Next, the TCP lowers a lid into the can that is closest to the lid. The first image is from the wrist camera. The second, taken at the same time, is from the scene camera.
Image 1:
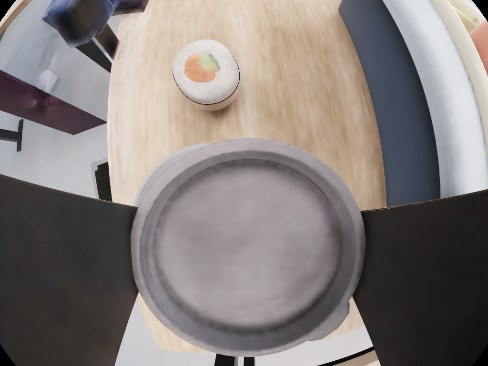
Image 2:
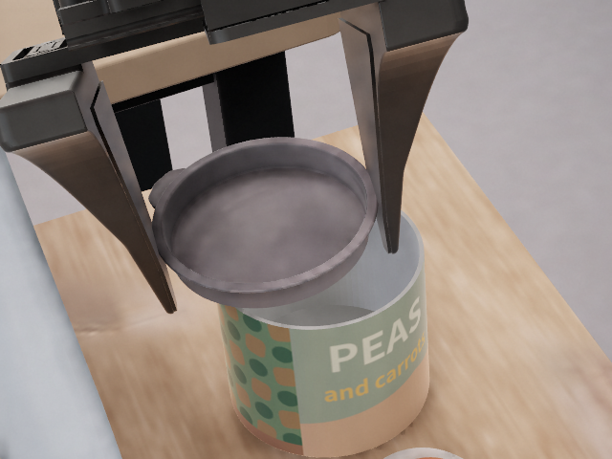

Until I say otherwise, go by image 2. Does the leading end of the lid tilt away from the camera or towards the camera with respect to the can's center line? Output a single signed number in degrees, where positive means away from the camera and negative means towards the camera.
1
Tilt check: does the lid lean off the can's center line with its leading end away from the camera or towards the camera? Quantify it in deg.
1° away
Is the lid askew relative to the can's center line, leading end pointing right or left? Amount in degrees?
3° right
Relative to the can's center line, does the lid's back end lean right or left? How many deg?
3° left
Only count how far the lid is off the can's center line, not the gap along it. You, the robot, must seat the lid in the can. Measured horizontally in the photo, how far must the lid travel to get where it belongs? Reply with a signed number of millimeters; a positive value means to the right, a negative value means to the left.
+13 mm
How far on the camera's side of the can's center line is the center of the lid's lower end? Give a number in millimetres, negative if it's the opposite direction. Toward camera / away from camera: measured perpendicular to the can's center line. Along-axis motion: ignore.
-2
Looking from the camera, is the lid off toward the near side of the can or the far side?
Far side
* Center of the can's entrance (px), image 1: (211, 237)
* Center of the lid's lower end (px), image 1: (249, 257)
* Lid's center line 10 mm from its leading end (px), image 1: (251, 271)
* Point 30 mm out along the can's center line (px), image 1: (184, 278)
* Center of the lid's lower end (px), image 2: (269, 236)
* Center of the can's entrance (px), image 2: (317, 255)
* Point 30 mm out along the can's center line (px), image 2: (308, 177)
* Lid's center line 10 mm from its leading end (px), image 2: (264, 211)
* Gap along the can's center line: 8 mm
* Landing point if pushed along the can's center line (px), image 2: (272, 257)
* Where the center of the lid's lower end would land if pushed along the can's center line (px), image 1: (249, 248)
